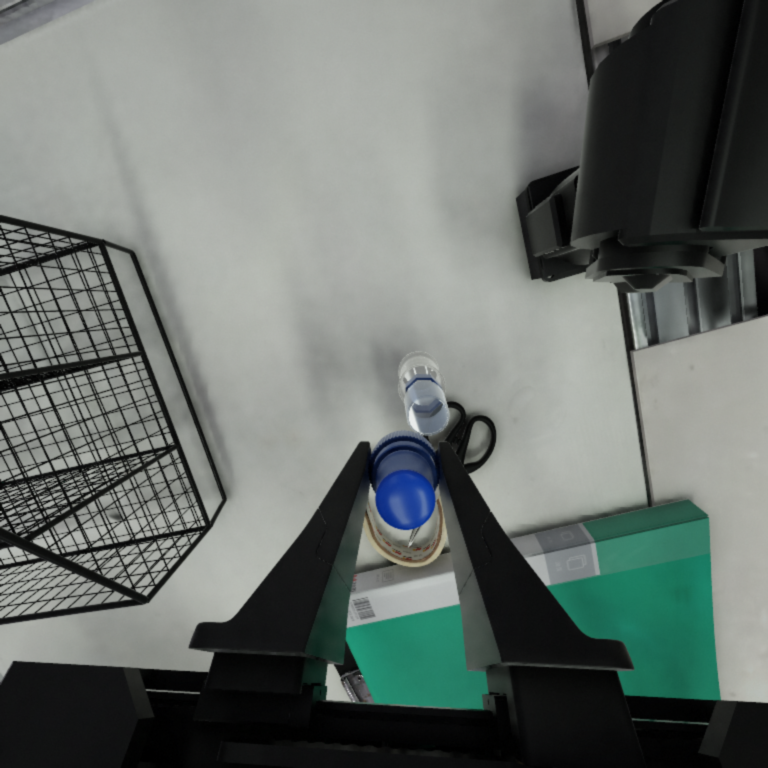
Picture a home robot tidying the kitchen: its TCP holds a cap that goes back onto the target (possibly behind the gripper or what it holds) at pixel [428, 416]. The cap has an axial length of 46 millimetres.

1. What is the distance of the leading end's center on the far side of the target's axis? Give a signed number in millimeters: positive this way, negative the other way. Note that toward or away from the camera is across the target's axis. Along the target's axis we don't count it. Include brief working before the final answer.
Leading end at [403, 463], target at [428, 416]
Gap along the axis ≈ 24.9 mm
Pushed straight on, it lands at [403, 440]
Its miss has a component of 22.2 px away from the camera
Scale that way ≈ 1.95 px/mm
Offset = 22.2 / 1.95 = 11.4 mm
Final answer: 11.4
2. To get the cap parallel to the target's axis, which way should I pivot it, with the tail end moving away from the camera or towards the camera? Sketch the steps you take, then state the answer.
If it were straight, the cap would be seen about 26° from end-on
It's seen about 14° from end-on
Its tail end leans 26 - 14 = 12° towards the camera, so its leading end points away from the camera
Final answer: away
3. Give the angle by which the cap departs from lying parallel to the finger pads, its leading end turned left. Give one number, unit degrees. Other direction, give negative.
1
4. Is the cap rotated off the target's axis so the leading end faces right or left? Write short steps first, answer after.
Leading end at [403, 463]
30 mm back along its center line: [404, 485]
If it were straight, that would be at [403, 503]
The difference has a component of 2.9 px right
At about 3.0 px/mm, that's 2.9 / 3.0 = 1.0 mm
Its tail end leans asin(1.0 / 30) = 2° that way, so its leading end points left
Final answer: left
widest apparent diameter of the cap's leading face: 67 px
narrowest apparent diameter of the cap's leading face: 66 px
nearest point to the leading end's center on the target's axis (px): [432, 435]
